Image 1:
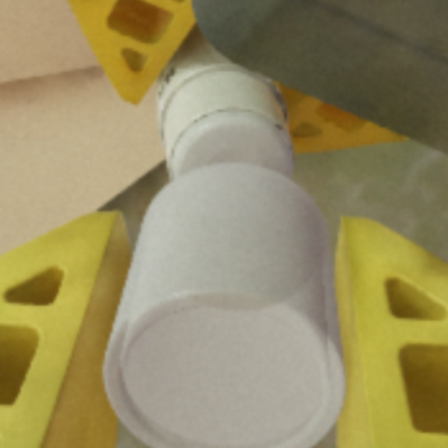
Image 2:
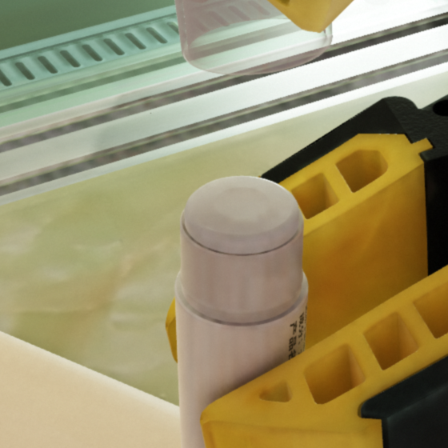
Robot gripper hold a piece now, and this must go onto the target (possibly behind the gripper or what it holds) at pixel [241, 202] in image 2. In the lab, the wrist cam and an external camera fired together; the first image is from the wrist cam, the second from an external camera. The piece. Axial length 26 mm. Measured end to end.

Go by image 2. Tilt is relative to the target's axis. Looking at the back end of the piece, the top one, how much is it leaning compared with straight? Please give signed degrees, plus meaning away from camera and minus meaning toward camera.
+6°
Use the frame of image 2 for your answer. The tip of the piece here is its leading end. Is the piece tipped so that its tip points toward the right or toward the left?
Its tip points toward the right.
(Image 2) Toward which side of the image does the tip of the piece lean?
Right
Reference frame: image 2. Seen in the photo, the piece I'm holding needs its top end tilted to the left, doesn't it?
No
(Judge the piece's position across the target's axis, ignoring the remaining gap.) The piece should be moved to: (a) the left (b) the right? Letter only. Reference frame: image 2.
a
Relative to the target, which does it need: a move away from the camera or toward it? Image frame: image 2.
toward
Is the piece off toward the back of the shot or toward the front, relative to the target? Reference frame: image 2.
Toward the back
